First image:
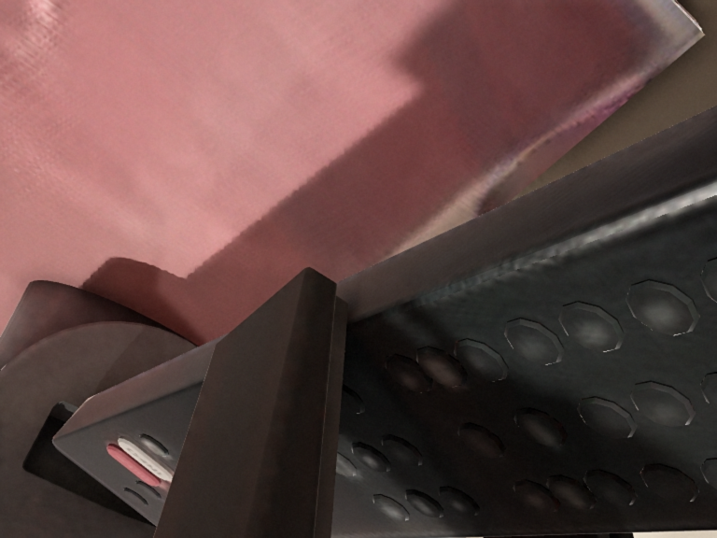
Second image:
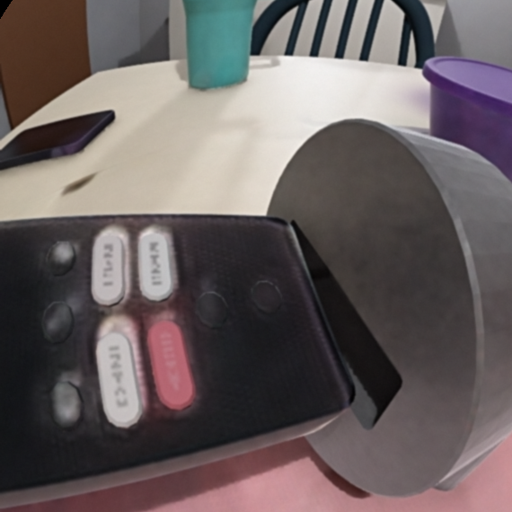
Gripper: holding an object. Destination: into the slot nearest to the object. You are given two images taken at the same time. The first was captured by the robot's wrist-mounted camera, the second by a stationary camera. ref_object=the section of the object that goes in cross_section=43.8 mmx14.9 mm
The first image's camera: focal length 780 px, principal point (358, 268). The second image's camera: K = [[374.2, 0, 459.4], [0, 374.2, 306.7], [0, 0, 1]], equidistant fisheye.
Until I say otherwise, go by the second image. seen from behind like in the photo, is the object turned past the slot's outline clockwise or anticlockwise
clockwise
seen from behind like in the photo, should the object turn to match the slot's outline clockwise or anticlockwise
anticlockwise
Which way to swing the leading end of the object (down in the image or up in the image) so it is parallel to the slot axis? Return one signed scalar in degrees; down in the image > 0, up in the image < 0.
-2
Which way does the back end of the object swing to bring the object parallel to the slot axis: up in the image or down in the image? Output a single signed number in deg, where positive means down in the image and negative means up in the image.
2
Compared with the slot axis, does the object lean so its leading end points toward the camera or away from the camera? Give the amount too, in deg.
away, 1°
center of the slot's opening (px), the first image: (127, 472)
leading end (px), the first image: (133, 472)
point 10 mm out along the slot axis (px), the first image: (142, 467)
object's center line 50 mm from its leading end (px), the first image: (228, 452)
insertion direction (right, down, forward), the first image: [-0.59, 0.32, 0.74]
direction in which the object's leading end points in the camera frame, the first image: [-0.60, 0.28, 0.75]
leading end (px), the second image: (308, 316)
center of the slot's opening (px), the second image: (323, 317)
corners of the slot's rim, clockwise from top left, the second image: (293, 213), (406, 378), (369, 437), (275, 278)
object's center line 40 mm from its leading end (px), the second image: (106, 341)
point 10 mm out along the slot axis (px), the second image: (280, 324)
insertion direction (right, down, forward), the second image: [0.63, -0.13, 0.76]
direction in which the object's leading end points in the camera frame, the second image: [0.63, -0.09, 0.77]
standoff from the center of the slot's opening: 3.5 mm
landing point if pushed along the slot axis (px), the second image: (323, 314)
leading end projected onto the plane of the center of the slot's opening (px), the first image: (128, 474)
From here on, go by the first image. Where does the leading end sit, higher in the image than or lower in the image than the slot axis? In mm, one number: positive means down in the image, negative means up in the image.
0.5
